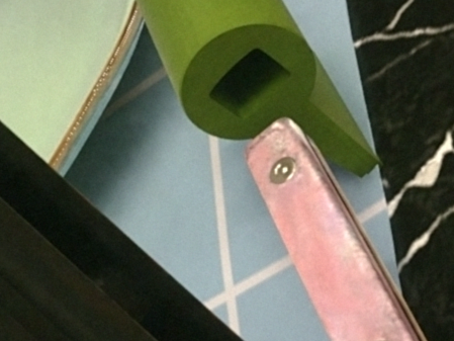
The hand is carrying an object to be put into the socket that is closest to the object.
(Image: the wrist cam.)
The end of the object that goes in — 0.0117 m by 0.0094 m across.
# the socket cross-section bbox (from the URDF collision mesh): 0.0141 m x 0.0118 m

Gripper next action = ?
Roll the object 6 degrees counterclockwise, as seen from its back end. Then push it straight in.
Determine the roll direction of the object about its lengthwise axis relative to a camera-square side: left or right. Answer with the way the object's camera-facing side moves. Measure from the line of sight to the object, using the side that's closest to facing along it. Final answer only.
left
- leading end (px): (275, 141)
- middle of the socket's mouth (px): (250, 84)
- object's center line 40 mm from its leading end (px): (351, 288)
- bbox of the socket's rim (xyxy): [204, 44, 294, 122]
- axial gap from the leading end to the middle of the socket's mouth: 18.2 mm
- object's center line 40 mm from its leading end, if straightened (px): (350, 290)
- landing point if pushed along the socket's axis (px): (246, 85)
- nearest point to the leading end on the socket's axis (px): (278, 140)
